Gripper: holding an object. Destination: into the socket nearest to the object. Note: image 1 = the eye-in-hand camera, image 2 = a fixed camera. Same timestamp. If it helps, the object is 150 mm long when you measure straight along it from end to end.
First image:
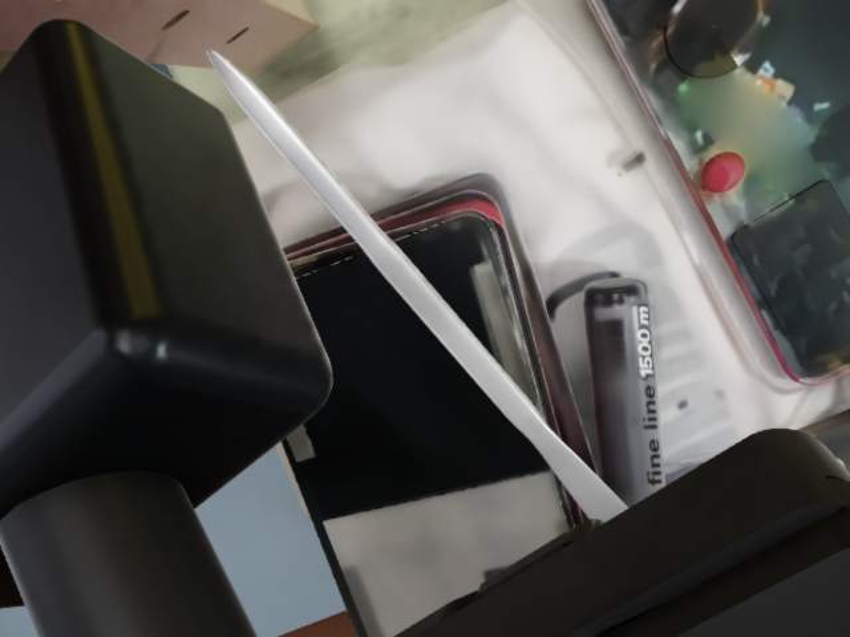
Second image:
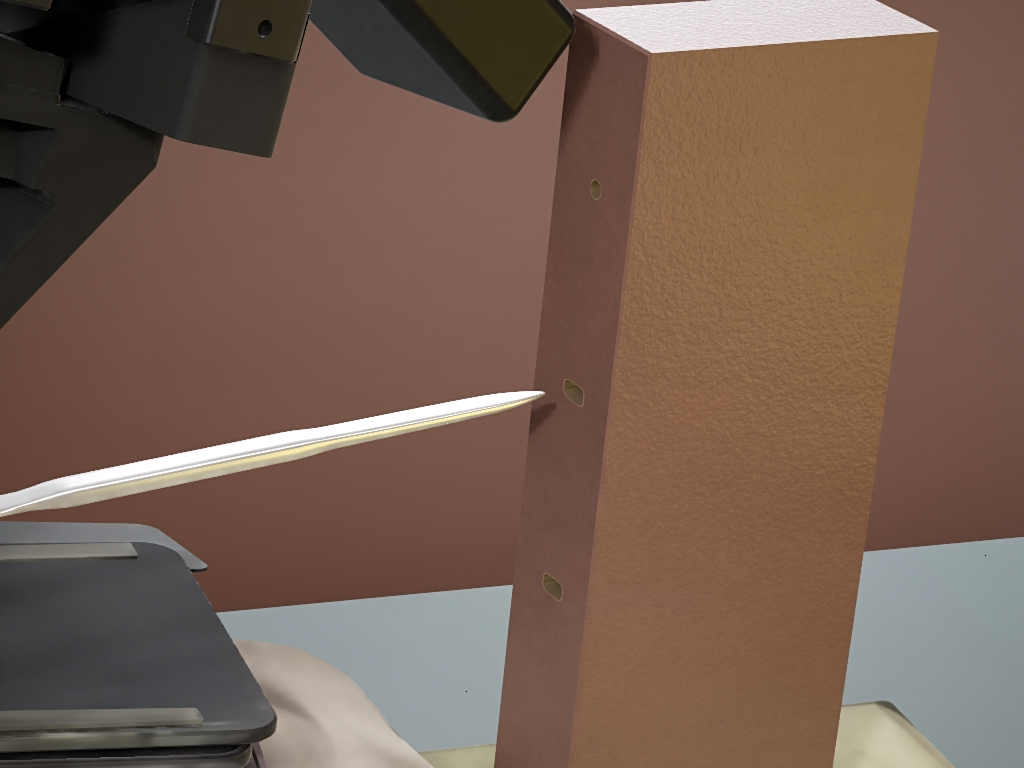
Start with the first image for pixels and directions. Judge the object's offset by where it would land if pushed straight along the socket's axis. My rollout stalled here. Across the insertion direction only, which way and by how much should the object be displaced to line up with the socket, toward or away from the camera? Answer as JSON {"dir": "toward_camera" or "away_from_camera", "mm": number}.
{"dir": "away_from_camera", "mm": 2.6}
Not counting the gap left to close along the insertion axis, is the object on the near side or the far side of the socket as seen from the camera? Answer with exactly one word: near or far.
near
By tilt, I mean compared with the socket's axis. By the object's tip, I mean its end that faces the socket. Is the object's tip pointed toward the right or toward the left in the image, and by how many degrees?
Toward the left, 7°
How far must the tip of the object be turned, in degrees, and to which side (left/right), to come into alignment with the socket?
7 degrees, right
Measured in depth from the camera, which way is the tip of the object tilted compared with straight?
Away from the camera
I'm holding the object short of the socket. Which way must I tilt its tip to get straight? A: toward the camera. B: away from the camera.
A
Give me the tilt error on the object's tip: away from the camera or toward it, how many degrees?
Away from the camera, 2°
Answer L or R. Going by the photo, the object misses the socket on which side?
R
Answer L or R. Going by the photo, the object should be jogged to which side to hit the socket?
L
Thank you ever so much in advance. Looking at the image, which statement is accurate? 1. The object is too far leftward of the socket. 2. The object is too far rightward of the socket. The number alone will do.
2
